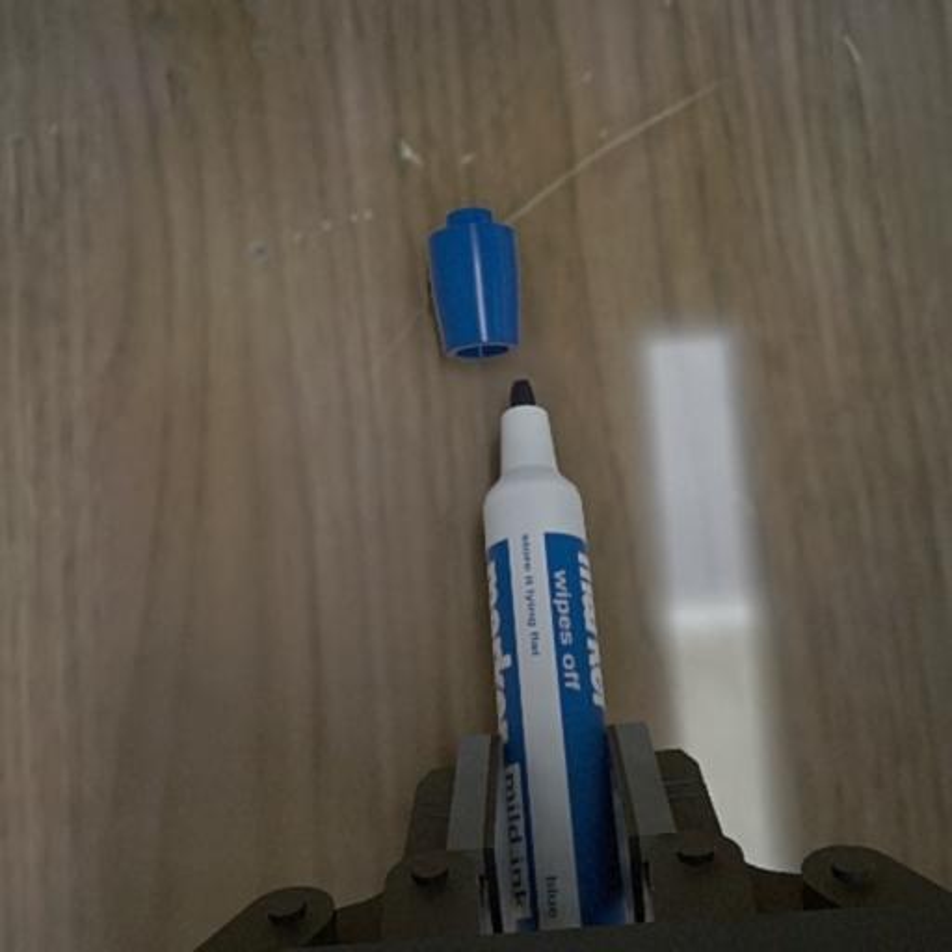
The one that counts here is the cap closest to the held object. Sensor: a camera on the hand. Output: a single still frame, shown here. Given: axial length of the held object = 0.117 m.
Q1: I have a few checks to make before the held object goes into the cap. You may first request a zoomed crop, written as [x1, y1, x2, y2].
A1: [350, 260, 620, 530]
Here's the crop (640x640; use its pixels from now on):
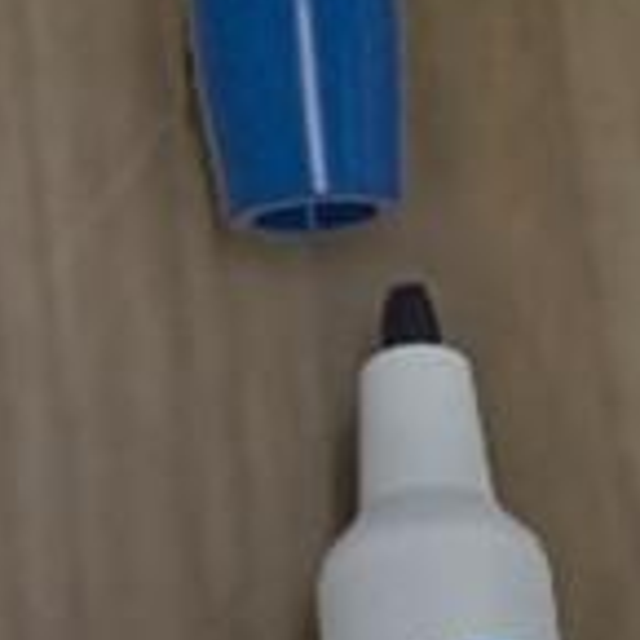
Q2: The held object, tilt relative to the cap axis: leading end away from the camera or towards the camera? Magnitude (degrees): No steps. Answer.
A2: away, 18°
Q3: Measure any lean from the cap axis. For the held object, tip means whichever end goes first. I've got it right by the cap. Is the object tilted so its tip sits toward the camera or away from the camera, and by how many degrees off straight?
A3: Tip away from the camera, 18°
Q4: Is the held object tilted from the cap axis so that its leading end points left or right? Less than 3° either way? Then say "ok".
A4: ok
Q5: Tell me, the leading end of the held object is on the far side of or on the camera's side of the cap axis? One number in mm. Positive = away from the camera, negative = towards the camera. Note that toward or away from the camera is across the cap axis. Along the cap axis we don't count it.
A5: -5.3
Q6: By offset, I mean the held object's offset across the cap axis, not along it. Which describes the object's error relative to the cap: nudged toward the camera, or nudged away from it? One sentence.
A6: It's nudged toward the camera.
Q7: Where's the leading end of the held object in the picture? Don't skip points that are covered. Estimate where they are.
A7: (399, 278)
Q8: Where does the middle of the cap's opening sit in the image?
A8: (315, 216)
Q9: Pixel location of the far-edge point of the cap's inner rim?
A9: (317, 230)
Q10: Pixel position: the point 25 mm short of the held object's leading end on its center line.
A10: (424, 558)
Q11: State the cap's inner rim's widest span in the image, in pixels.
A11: 126 px
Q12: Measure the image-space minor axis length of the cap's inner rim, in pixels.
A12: 27 px
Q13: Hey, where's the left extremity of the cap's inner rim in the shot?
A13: (252, 223)
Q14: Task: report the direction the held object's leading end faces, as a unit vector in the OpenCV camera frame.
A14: [-0.06, -0.91, 0.41]
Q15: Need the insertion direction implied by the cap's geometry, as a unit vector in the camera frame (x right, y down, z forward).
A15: [-0.10, -0.99, 0.11]
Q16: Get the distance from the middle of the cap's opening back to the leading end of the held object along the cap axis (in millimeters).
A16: 7.0 mm
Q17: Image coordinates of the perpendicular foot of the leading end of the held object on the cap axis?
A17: (323, 298)
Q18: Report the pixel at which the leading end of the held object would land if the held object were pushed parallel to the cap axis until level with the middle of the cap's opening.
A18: (390, 194)
